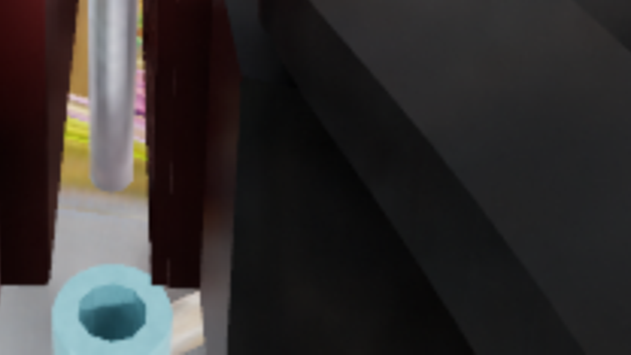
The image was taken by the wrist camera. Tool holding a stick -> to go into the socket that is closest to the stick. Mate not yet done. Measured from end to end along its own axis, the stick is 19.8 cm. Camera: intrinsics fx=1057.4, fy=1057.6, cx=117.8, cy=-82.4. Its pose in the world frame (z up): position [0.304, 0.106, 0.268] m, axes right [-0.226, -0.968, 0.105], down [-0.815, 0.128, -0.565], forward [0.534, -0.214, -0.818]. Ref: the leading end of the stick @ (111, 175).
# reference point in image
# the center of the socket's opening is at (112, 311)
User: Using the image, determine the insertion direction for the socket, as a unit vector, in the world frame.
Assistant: [-0.41, 0.00, -0.91]
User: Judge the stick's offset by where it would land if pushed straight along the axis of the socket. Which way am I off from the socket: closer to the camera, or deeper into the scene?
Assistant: Deeper into the scene.
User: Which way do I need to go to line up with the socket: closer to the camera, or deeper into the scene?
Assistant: Closer to the camera.
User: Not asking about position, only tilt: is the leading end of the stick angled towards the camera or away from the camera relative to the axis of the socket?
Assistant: Away
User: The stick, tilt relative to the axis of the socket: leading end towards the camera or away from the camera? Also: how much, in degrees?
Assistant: Away, 8 deg
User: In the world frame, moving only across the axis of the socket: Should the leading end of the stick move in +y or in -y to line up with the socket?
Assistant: +y
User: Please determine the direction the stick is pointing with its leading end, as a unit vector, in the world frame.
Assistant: [-0.28, -0.03, -0.96]
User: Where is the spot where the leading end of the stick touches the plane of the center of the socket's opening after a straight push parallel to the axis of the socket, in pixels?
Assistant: (111, 286)
